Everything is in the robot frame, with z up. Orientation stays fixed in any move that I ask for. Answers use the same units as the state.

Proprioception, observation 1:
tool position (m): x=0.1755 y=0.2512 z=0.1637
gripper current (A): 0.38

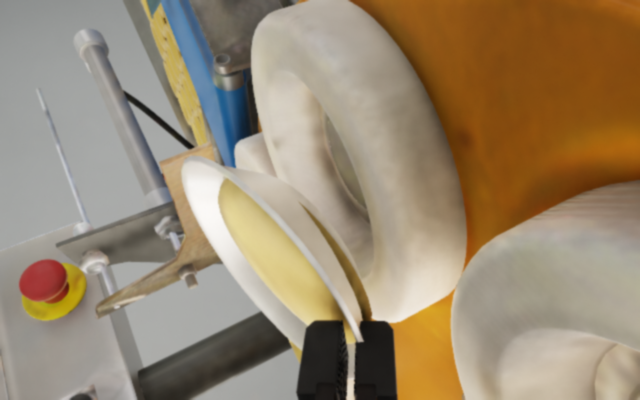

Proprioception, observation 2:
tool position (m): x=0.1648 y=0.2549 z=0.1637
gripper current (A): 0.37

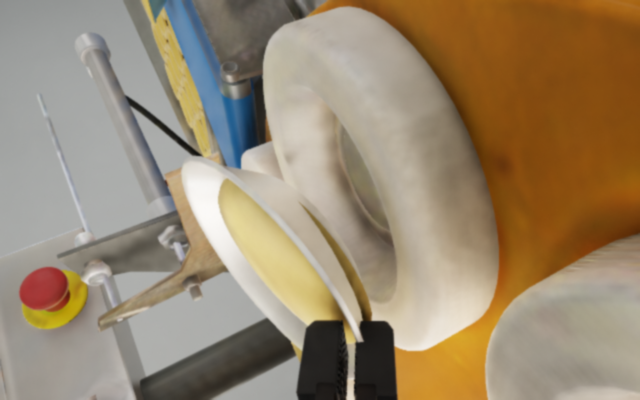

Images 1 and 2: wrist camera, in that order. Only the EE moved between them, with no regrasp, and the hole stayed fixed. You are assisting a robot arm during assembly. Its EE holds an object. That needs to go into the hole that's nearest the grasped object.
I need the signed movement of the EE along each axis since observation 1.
x=-0.0107 y=0.0037 z=0.0000
